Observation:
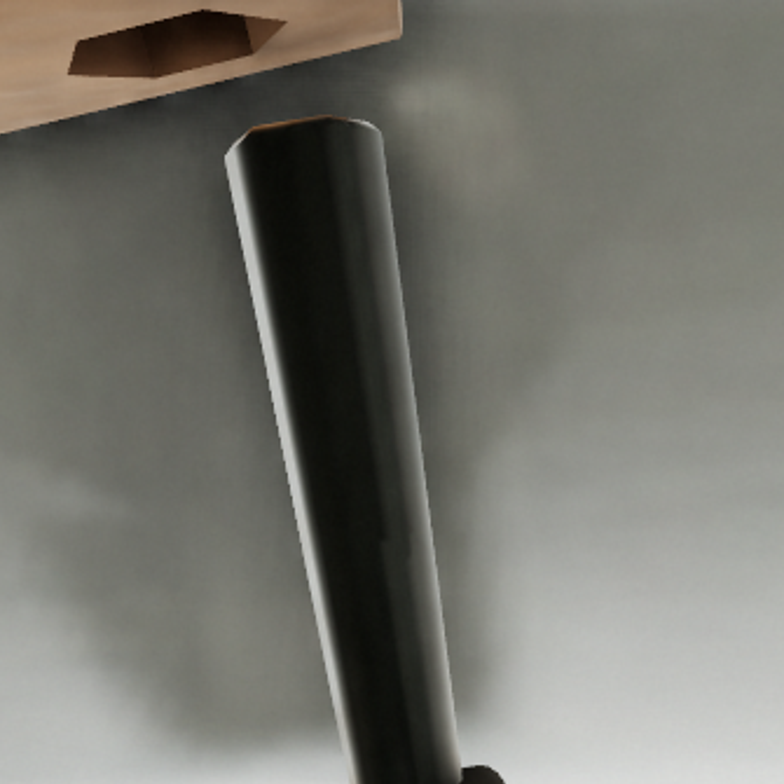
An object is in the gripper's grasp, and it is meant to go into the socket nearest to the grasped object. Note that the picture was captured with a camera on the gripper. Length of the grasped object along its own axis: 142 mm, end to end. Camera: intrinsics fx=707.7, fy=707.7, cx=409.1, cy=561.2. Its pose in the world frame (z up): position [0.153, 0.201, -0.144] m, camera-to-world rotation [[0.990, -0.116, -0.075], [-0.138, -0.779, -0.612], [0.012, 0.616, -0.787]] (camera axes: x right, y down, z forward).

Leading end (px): (300, 132)
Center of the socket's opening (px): (175, 48)
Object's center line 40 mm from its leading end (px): (397, 726)
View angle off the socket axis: 78.3 deg
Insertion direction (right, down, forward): [-0.19, -0.88, -0.44]
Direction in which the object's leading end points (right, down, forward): [-0.13, -0.92, -0.37]
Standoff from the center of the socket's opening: 4.0 mm
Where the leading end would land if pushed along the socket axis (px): (280, 46)
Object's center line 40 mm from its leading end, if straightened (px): (427, 697)

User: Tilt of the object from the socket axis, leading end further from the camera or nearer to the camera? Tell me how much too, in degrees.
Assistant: Further, 4.2 deg

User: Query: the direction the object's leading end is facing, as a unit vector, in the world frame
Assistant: [0.01, 0.96, -0.28]

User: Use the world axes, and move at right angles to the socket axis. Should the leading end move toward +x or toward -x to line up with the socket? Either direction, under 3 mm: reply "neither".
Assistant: -x

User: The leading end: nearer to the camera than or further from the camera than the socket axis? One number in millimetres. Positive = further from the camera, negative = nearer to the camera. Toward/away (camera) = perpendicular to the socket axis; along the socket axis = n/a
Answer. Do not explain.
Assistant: +3.8

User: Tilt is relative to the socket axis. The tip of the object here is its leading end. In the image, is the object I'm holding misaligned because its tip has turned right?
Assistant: Yes

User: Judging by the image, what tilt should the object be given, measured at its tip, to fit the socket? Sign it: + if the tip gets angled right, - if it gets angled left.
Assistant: -4.3°

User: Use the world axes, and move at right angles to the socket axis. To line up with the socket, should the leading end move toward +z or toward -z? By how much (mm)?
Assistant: +z, 4.6 mm
